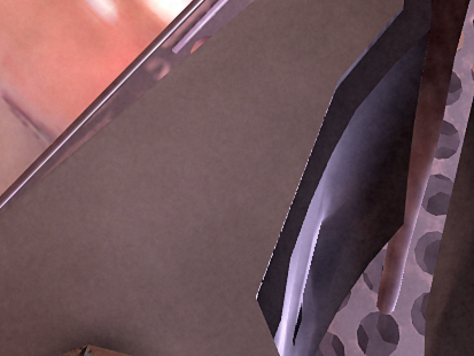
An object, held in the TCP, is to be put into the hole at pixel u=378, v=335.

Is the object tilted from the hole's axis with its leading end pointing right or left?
Right
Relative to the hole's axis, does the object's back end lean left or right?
Left
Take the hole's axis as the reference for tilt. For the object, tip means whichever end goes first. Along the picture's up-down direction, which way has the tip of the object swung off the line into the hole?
Downward
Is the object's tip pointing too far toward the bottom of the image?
Yes
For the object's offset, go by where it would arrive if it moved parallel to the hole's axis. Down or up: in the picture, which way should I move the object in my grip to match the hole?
down
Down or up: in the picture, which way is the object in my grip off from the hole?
up
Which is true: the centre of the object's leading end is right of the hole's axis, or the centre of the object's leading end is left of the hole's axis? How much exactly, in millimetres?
0.5 mm left
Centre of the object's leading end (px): [386, 304]
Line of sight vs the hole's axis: 9°
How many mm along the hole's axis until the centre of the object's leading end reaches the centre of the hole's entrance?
Hard to tell from nearly end-on: about 0 to 17 mm. A side view would help.
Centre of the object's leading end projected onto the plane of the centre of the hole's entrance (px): [376, 308]
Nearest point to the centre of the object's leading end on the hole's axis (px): [388, 332]
